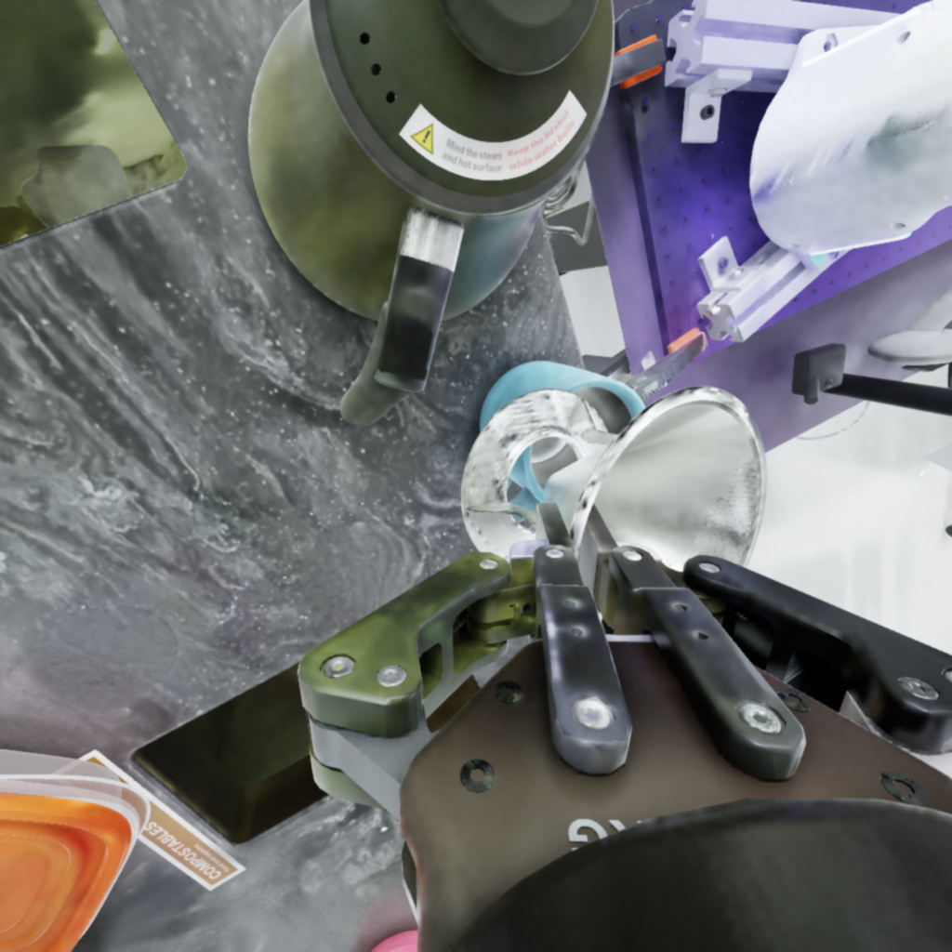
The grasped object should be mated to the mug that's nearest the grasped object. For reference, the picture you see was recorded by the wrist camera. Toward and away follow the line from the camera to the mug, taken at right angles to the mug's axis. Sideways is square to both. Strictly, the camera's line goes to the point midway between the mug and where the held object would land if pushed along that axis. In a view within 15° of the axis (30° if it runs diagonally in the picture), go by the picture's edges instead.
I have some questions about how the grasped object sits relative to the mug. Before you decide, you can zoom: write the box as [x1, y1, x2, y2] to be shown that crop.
[330, 270, 760, 700]
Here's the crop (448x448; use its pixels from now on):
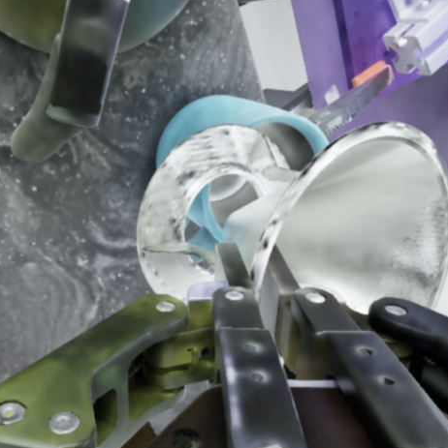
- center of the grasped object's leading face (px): (222, 222)
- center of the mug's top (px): (272, 187)
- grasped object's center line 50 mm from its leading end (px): (297, 252)
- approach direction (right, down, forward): [-0.30, -0.32, 0.90]
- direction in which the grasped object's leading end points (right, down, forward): [-0.50, -0.23, 0.84]
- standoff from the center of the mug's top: 16.2 mm
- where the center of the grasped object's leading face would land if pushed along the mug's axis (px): (209, 212)
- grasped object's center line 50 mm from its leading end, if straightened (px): (275, 263)
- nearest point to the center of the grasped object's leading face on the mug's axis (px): (288, 196)
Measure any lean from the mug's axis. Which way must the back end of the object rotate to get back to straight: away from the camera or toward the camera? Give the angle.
Toward the camera, 8.6°
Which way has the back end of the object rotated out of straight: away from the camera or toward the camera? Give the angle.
Away from the camera, 8.6°
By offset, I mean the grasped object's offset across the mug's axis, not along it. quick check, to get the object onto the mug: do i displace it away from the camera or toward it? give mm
away from the camera, 24.9 mm
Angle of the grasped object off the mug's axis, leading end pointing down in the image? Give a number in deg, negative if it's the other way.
10.0
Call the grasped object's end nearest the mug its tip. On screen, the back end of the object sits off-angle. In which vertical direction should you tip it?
Down
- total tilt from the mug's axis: 13.2 degrees
